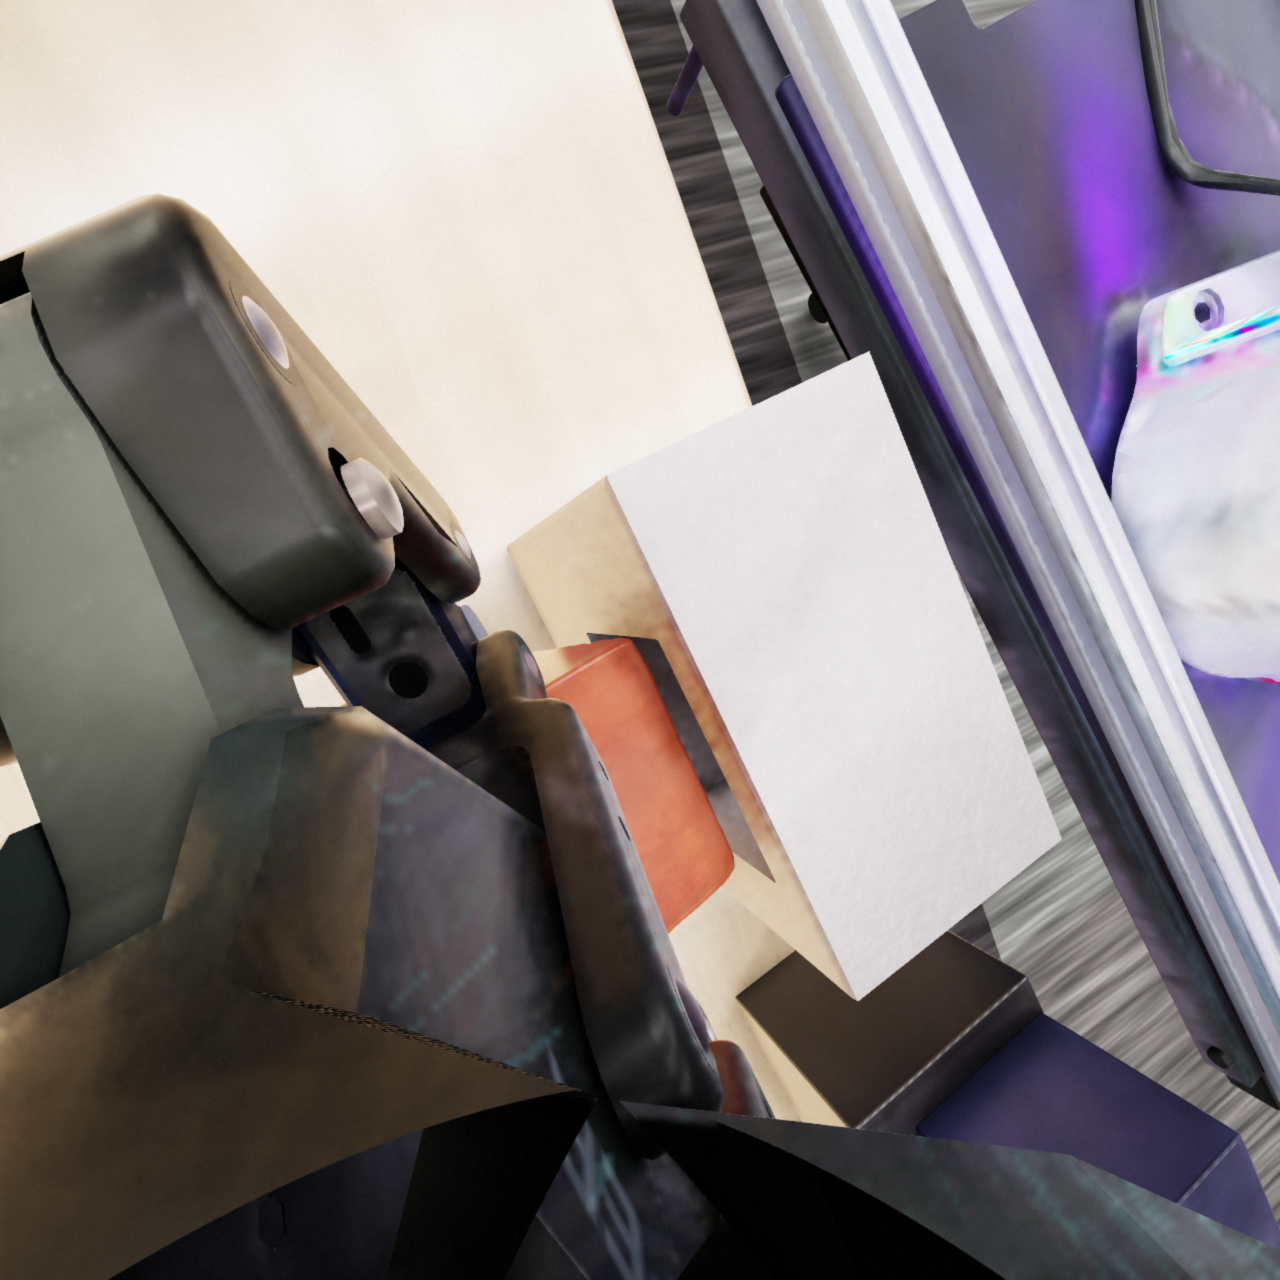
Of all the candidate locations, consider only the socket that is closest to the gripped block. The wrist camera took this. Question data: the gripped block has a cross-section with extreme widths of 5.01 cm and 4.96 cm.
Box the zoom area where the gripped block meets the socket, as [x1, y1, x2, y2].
[390, 550, 880, 1040]
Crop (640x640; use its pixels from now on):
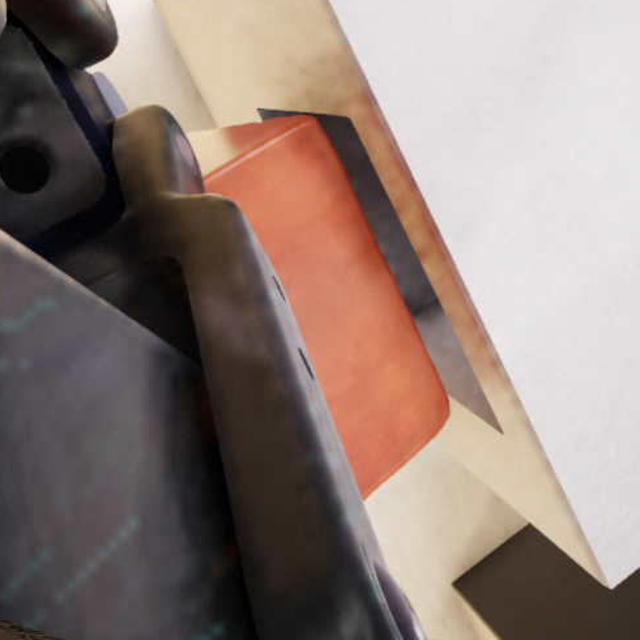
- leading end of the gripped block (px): [303, 259]
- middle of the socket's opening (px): [364, 250]
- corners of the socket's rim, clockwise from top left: [255, 107], [349, 115], [505, 436], [374, 341]
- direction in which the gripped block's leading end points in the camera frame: [0.74, -0.43, 0.51]
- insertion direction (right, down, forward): [0.84, -0.47, 0.27]
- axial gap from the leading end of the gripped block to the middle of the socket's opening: 9.4 mm
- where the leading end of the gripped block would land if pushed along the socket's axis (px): [351, 230]
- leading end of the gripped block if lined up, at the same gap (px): [316, 279]
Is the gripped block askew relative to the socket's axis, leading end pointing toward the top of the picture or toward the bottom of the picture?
up
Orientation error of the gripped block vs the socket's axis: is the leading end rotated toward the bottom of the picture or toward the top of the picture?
up
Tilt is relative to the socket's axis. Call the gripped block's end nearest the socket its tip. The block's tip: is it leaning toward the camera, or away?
away
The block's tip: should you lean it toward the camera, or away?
toward
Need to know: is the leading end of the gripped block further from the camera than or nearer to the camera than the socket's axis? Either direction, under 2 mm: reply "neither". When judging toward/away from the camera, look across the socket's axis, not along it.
neither
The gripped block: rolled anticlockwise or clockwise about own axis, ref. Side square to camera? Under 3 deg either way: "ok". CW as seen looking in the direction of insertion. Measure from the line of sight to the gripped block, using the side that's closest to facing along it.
clockwise
